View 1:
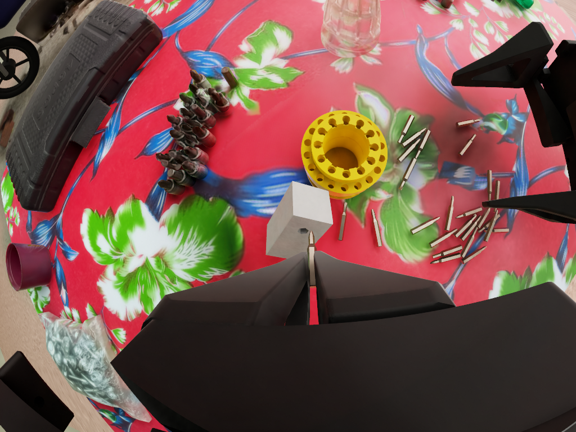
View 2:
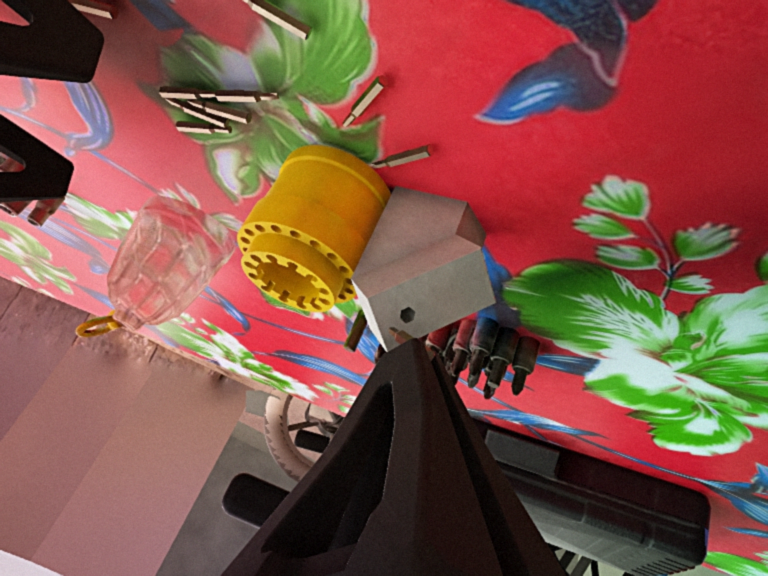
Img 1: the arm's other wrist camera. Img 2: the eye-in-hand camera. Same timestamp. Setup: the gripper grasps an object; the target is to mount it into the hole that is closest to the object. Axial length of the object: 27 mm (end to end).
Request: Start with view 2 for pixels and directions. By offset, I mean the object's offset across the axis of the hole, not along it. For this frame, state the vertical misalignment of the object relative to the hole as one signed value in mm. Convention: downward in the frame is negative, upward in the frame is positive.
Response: -2.1 mm
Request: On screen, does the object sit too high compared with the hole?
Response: No
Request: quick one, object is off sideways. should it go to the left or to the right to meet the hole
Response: to the right
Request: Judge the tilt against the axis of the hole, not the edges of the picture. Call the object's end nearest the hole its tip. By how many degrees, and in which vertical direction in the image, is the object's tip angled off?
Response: 4° down
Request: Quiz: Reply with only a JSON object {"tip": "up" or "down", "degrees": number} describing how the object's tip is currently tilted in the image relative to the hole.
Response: {"tip": "down", "degrees": 4}
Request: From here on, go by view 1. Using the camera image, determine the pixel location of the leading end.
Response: (311, 231)
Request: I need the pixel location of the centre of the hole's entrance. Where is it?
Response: (303, 231)
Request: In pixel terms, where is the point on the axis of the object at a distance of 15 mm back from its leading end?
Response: (312, 261)
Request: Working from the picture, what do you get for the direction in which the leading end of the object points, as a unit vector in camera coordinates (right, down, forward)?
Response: [0.00, -0.87, 0.49]
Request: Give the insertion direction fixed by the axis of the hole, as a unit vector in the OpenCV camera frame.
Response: [-0.01, -0.80, 0.60]
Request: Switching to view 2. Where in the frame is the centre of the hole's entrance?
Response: (407, 315)
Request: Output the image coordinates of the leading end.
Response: (389, 328)
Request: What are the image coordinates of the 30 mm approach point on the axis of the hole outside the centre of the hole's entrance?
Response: (442, 352)
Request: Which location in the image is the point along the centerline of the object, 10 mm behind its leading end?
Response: (402, 338)
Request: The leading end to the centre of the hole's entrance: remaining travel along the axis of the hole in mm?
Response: 4.7 mm
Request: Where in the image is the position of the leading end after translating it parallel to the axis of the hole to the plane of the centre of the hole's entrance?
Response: (385, 323)
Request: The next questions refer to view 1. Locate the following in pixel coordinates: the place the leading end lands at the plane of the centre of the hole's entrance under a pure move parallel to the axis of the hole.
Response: (310, 222)
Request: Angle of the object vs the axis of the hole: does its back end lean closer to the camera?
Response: No
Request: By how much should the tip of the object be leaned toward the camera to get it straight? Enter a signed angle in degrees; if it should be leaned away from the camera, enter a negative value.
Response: -7°
